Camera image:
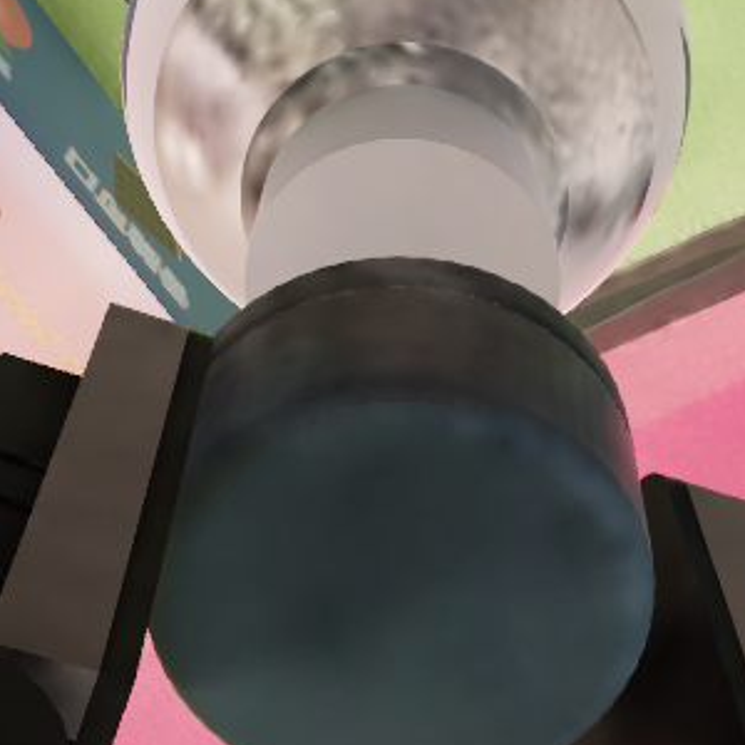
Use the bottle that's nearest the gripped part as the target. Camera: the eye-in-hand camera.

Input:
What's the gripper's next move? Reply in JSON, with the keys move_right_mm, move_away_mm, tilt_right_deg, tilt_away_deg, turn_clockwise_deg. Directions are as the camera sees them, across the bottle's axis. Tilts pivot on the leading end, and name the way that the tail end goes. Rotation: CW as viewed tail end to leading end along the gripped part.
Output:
{"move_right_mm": 0.1, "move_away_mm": 0.1, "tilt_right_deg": -1, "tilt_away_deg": -3, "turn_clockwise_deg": 0}
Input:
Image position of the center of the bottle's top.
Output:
(402, 289)
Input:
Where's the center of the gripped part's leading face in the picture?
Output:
(399, 461)
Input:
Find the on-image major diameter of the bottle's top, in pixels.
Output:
315 px
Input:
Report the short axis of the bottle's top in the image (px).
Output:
289 px
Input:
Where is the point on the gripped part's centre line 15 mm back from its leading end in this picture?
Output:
(400, 594)
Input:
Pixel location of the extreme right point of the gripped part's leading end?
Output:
(629, 463)
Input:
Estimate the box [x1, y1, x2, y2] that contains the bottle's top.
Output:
[244, 137, 559, 428]
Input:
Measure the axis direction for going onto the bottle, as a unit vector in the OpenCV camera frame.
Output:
[-0.01, -0.44, 0.90]
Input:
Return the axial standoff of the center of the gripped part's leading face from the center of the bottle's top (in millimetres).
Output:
29.6 mm
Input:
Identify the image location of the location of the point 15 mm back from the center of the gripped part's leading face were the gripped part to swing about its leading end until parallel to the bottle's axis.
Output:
(397, 585)
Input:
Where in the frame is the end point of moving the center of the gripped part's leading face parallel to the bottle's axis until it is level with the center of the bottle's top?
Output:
(401, 289)
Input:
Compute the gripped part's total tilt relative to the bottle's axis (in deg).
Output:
3°
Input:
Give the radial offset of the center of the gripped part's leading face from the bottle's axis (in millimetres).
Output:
0.1 mm
